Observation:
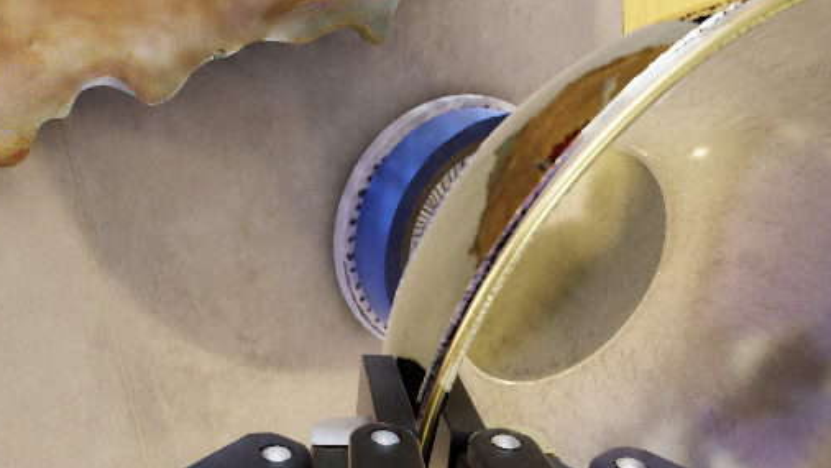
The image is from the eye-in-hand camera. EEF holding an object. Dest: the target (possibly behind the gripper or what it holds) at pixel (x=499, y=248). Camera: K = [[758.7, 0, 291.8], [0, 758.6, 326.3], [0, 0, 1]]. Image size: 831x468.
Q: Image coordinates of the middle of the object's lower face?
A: [560, 271]

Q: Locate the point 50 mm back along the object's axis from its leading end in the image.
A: [683, 347]

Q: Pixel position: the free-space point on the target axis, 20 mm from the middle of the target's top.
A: [535, 262]

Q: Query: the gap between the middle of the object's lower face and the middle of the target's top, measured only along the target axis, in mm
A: 37.4 mm

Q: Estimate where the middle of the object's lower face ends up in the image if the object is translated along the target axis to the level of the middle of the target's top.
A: [490, 243]

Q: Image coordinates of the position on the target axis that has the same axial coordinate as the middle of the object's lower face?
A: [569, 277]

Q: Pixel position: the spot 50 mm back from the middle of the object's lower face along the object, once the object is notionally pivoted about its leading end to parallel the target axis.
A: [690, 323]

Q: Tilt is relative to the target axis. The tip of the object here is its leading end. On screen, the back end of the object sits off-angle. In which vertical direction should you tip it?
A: Up

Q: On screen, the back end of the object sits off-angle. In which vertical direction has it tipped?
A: Down

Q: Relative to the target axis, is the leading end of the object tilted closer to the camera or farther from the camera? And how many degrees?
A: closer, 3°

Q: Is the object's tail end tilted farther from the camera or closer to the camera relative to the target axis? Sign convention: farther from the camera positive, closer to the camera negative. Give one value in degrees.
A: +3

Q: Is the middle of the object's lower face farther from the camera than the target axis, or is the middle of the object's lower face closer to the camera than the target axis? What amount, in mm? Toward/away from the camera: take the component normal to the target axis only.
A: closer, 4.6 mm
